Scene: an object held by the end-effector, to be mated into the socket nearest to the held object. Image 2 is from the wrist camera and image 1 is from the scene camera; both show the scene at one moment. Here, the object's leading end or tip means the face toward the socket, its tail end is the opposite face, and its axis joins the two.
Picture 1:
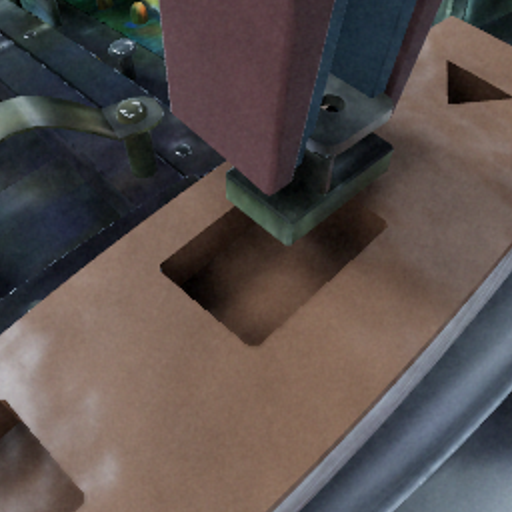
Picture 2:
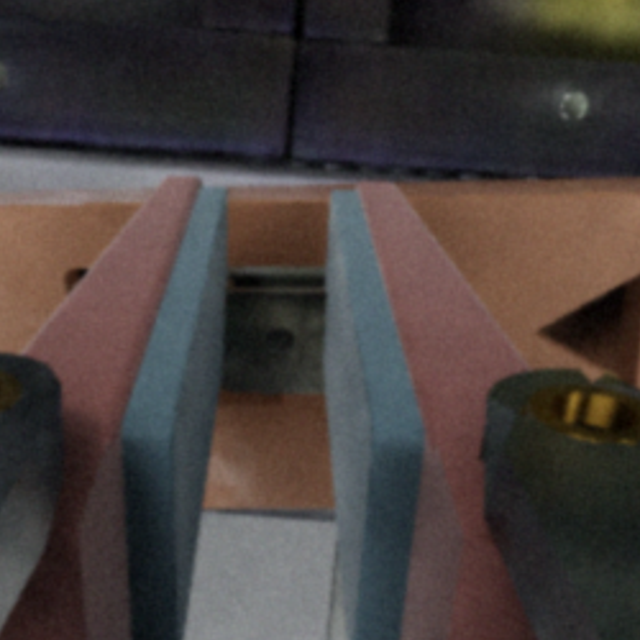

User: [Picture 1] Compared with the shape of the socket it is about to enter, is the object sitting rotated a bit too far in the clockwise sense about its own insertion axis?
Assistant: Yes

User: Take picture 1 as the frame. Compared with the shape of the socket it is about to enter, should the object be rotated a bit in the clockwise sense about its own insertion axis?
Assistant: No

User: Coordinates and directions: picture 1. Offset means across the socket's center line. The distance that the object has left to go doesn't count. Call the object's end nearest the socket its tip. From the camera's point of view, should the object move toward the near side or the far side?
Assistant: Toward the near side.

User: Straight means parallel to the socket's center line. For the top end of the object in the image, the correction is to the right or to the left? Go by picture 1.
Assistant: left

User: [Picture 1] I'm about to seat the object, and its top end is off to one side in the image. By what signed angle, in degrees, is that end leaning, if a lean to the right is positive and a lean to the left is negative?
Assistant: 3°

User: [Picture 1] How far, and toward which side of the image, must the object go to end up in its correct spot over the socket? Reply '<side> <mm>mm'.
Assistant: left 4.2mm
